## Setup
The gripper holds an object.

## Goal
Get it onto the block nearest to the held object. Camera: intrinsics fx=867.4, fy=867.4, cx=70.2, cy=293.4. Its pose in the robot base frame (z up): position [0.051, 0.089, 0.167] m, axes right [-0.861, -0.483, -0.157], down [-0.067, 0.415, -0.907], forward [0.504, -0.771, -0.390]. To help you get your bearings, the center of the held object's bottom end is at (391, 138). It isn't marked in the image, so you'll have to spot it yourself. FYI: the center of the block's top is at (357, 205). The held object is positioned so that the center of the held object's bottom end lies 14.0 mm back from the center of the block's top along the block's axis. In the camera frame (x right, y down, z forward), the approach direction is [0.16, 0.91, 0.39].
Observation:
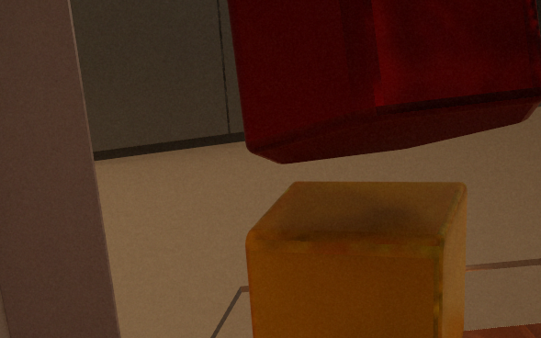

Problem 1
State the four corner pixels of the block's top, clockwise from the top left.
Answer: (292, 178), (468, 178), (442, 239), (242, 233)

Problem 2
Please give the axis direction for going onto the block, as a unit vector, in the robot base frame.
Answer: [0.00, 0.00, -1.00]

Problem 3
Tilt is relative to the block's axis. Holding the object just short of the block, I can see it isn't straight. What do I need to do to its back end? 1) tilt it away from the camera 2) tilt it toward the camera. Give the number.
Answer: 2

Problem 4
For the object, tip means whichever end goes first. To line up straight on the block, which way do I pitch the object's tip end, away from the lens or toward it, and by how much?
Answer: Away from the lens, 22°

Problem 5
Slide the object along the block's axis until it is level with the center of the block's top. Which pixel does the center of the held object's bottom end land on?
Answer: (392, 230)

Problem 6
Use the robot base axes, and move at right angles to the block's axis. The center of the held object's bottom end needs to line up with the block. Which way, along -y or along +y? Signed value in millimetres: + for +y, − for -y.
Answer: -10.9

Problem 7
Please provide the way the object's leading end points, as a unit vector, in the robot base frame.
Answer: [-0.17, 0.34, -0.93]

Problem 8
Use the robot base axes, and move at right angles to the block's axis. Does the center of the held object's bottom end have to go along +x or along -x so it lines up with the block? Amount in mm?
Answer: +x, 7.4 mm

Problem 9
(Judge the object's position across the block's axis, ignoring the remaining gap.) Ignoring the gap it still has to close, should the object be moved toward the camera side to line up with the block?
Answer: No

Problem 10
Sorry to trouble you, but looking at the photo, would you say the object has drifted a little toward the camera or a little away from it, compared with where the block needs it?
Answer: toward

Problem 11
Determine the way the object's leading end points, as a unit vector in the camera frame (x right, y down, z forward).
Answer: [0.13, 0.99, 0.01]

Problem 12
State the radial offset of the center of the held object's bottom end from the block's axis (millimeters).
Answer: 13.2 mm
